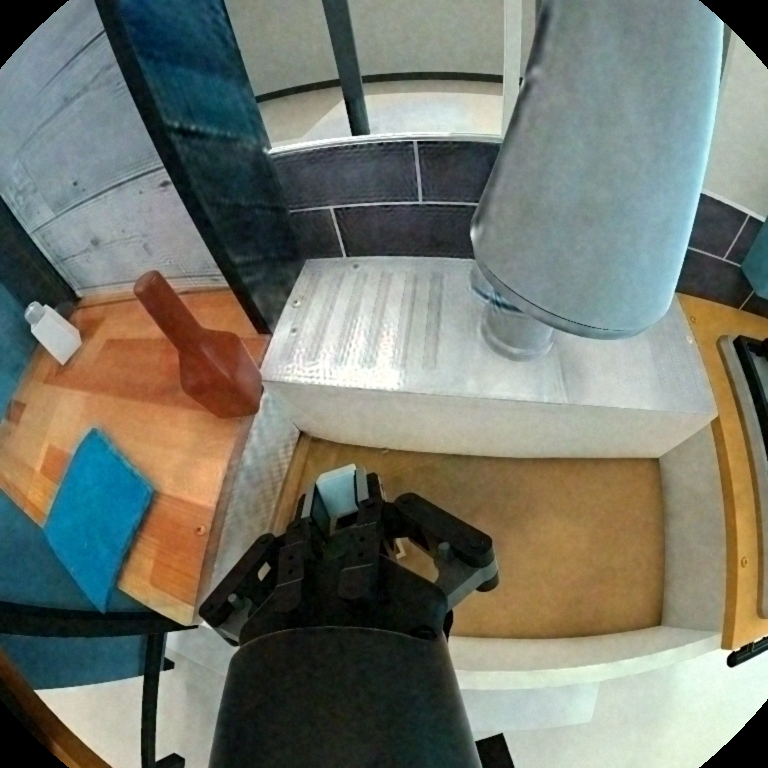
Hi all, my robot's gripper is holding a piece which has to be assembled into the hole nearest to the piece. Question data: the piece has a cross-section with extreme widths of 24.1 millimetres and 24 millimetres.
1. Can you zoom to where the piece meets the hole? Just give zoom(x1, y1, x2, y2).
zoom(290, 460, 400, 570)
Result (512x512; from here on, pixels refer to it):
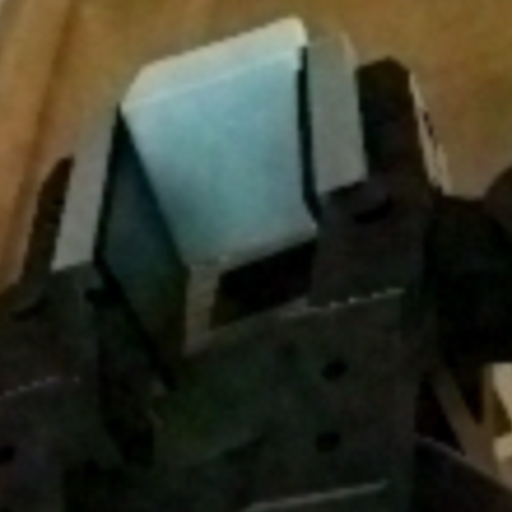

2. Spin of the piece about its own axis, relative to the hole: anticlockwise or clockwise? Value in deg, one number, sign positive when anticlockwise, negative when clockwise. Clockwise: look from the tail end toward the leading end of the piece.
0
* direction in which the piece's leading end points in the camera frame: [0.33, 0.94, -0.04]
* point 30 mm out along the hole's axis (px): (215, 71)

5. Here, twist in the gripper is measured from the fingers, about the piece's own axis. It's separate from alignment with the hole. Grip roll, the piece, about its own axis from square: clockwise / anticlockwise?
anticlockwise
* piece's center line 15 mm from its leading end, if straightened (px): (231, 120)
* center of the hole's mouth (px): (301, 268)
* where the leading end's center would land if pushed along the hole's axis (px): (297, 270)
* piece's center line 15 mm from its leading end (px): (235, 119)

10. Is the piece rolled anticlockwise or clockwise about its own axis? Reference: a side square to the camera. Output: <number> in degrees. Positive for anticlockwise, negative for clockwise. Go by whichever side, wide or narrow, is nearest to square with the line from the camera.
-8

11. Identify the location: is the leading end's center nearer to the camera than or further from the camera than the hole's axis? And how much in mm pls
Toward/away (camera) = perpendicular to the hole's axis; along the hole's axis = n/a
Can't tell exactly from this view: probably between 3.0 mm nearer and 8.0 mm further. I'd look again from closer, or from another side.
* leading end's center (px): (274, 219)

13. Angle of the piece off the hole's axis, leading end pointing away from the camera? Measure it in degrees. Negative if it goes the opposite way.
+2

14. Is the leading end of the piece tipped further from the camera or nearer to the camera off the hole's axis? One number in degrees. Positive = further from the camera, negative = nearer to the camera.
+2
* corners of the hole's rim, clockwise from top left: (220, 273), (387, 209), (394, 262), (205, 332)
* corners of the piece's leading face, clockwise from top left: (198, 220), (356, 169), (359, 217), (184, 273)
